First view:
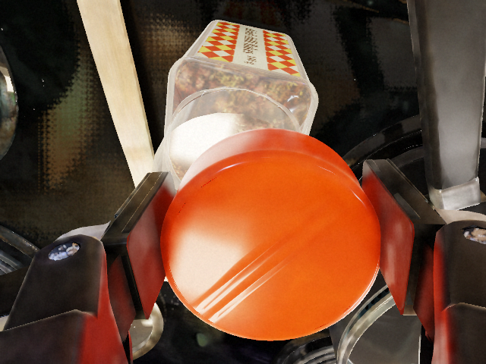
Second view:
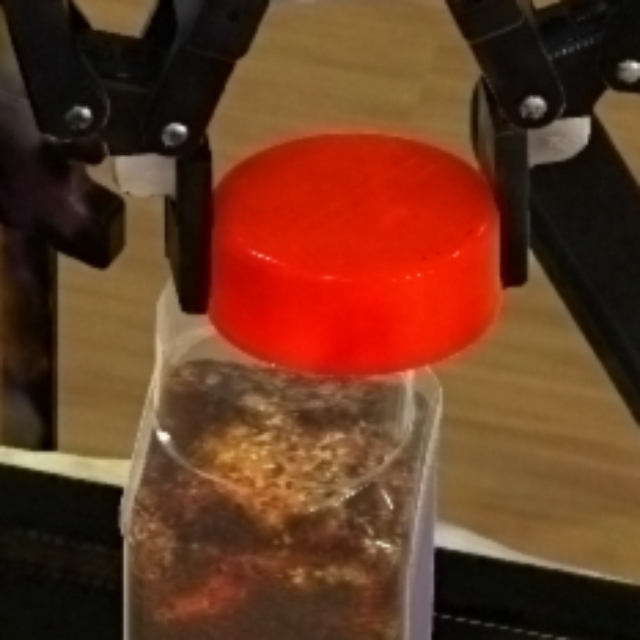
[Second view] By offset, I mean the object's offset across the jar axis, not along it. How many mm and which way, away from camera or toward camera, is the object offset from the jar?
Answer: 4 mm toward the camera.

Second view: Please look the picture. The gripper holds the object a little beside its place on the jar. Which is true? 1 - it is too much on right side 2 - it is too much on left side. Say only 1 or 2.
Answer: 1

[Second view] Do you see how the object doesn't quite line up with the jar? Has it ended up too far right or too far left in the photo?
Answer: It's ended up too far right.

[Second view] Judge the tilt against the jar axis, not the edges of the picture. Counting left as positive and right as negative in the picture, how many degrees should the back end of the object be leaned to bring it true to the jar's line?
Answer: -2.3°

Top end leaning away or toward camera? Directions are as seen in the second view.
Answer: away

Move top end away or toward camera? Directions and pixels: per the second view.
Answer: toward

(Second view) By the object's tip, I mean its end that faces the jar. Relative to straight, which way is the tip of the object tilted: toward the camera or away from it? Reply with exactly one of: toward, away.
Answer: toward
